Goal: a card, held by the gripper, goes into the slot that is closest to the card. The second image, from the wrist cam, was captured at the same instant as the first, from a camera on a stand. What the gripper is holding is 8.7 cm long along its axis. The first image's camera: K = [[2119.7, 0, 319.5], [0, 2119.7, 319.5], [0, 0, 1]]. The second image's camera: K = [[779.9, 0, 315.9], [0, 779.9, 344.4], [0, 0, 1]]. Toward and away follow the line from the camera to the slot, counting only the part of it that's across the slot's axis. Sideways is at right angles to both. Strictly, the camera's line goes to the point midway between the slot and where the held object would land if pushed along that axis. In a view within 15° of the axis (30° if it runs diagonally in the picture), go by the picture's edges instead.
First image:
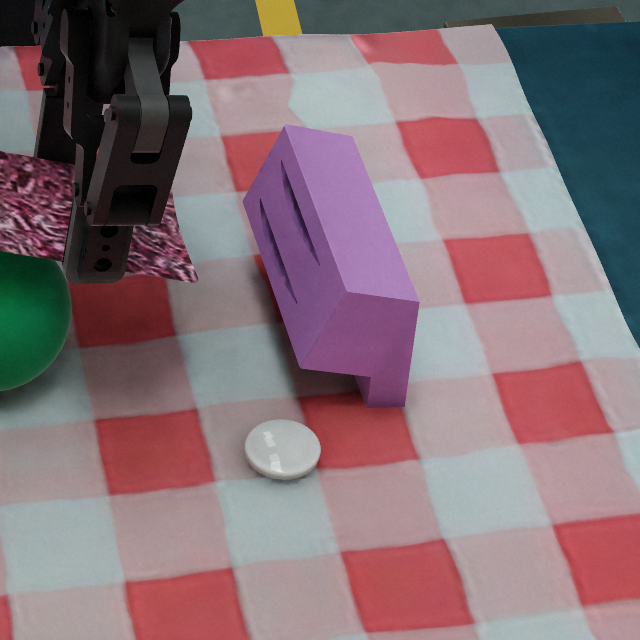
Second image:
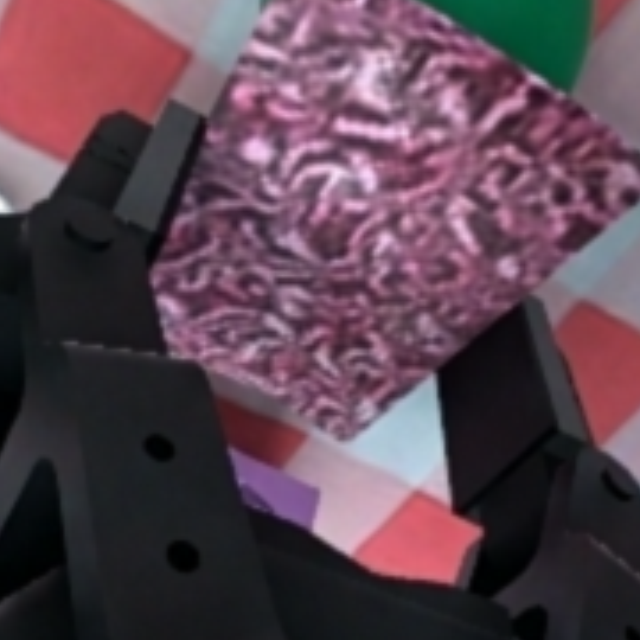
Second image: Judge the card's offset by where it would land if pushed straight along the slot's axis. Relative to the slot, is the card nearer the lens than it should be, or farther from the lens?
Nearer
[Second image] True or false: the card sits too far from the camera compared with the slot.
False
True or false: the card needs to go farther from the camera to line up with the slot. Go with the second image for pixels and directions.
True
